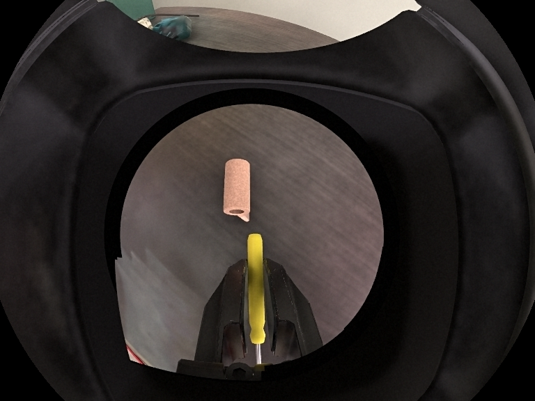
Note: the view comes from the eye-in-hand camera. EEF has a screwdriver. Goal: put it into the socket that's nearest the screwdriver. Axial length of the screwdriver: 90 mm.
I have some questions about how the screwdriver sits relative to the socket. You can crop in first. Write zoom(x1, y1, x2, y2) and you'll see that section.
zoom(210, 190, 310, 290)
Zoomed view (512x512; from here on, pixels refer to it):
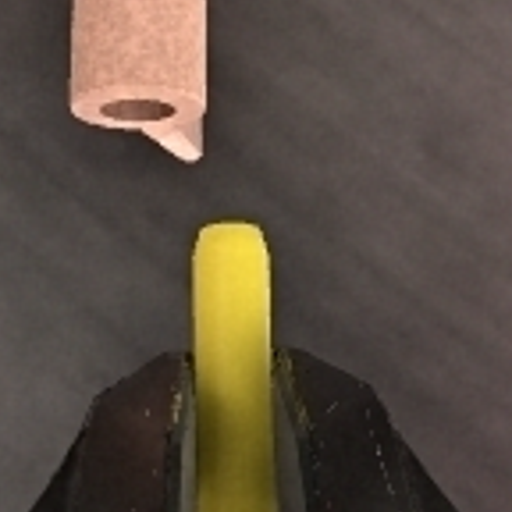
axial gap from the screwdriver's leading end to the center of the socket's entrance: 15.5 mm
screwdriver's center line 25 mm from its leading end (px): (235, 450)
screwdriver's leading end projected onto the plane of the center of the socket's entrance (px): (227, 100)
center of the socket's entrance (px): (137, 110)
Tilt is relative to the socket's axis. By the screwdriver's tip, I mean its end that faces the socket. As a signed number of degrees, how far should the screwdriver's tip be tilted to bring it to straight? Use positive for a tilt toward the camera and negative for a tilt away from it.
+5°
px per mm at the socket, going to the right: 8.2
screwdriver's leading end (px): (230, 230)
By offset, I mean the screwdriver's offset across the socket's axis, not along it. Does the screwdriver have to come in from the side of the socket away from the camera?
No
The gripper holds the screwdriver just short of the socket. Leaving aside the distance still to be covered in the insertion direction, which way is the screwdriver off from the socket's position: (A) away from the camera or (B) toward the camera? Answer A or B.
B
